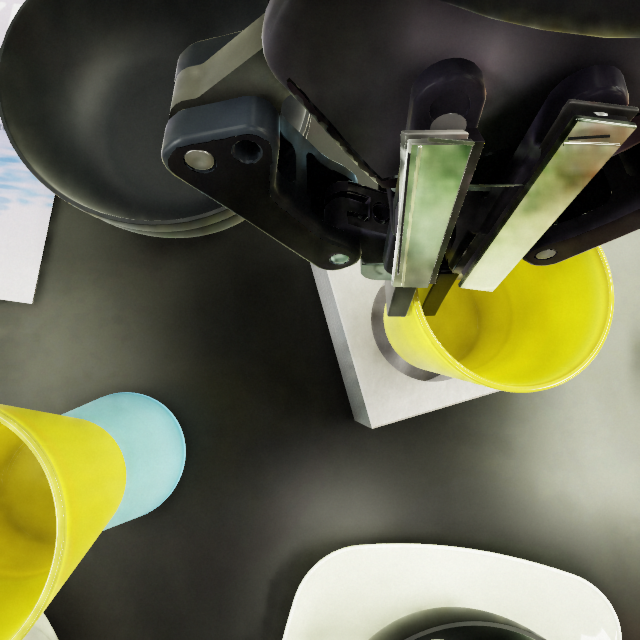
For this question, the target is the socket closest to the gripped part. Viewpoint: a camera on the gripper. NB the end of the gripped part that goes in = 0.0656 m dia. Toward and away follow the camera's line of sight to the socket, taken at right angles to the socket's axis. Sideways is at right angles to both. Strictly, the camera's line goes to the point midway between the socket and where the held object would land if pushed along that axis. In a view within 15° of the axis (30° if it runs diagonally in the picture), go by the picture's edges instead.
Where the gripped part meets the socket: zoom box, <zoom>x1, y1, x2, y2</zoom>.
<zoom>370, 190, 610, 430</zoom>
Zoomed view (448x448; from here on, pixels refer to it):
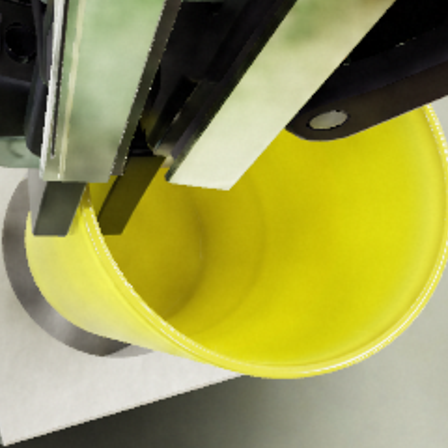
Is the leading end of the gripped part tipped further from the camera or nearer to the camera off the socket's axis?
nearer
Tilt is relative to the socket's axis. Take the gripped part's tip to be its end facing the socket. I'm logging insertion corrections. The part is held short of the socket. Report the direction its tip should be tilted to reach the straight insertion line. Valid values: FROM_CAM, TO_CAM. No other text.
FROM_CAM
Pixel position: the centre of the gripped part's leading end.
(116, 243)
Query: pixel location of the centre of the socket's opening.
(113, 244)
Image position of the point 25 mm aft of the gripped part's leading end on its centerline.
(151, 227)
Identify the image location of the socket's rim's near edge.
(13, 290)
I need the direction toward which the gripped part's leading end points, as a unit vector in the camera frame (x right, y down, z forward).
[-0.12, 0.17, 0.98]
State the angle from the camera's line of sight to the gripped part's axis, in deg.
22.9
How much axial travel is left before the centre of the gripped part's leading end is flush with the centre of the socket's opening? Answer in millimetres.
2 mm
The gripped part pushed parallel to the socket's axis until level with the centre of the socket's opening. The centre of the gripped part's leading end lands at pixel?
(114, 244)
